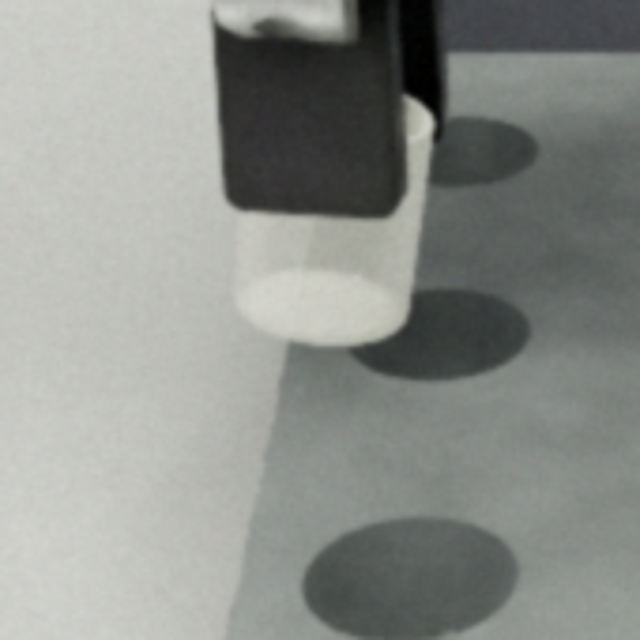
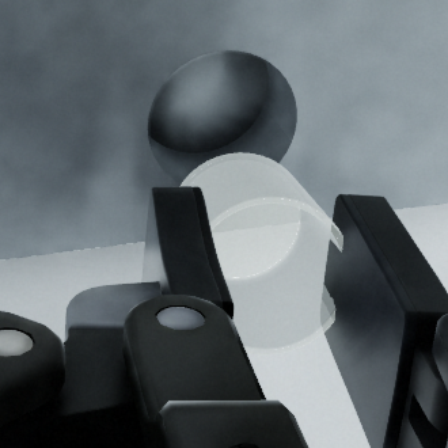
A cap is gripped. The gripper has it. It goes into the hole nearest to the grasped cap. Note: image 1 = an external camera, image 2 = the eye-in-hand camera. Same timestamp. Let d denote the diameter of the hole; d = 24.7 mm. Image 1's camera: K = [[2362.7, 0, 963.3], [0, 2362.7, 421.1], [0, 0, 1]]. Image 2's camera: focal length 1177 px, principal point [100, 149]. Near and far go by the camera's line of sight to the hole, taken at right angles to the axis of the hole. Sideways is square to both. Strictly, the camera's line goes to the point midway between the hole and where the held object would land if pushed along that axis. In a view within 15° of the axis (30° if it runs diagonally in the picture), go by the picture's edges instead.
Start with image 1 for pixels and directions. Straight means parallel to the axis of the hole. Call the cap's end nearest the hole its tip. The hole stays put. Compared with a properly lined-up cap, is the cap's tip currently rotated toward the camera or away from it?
The tip is rotated 4° toward the camera.
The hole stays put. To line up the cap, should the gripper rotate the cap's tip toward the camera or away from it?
Rotate the tip 4° away from the camera.
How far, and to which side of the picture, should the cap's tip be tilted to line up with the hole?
10° to the right
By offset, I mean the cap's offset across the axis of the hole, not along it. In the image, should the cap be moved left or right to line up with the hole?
Right
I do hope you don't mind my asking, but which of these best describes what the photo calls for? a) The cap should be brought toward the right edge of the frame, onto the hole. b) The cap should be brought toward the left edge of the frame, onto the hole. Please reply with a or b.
a
